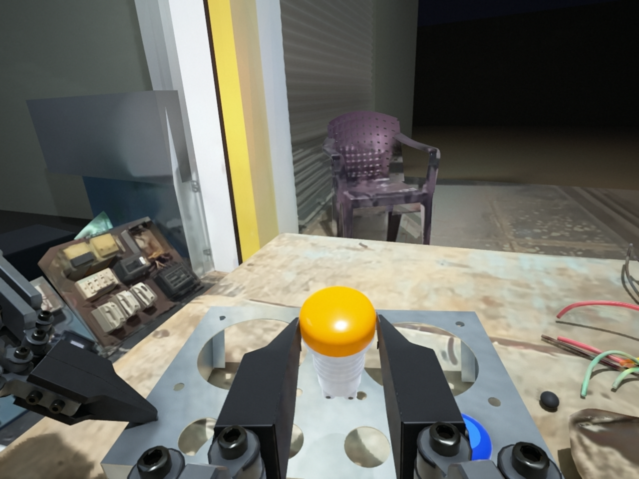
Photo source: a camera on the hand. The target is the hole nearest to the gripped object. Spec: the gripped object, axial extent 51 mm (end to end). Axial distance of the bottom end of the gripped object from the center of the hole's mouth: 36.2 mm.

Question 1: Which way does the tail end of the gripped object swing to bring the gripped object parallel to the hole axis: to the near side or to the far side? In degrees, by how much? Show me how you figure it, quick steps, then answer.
If it were straight, the gripped object would be seen about 46° from end-on
It's seen about 31° from end-on
Its tail end leans 46 - 31 = 15° to the near side, so its leading end points to the far side
Final answer: Far side, 15°
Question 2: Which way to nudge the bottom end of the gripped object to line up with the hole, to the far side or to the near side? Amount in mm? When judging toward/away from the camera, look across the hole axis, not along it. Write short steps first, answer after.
Leading end at (339, 388), hole at (366, 445)
Gap along the axis ≈ 36.2 mm
Pushed straight in, it lands at (341, 448)
Its miss has a component of 4.1 px to the near side
Scale that way ≈ 1.94 px/mm
Offset = 4.1 / 1.94 = 2.1 mm
Final answer: Far side, 2.1 mm
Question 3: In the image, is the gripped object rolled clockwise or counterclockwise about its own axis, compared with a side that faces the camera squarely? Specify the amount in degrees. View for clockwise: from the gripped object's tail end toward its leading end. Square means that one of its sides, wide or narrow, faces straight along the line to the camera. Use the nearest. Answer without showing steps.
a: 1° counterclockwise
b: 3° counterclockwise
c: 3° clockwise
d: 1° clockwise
c
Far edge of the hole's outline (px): (366, 426)
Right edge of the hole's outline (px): (390, 446)
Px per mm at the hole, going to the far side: 1.9
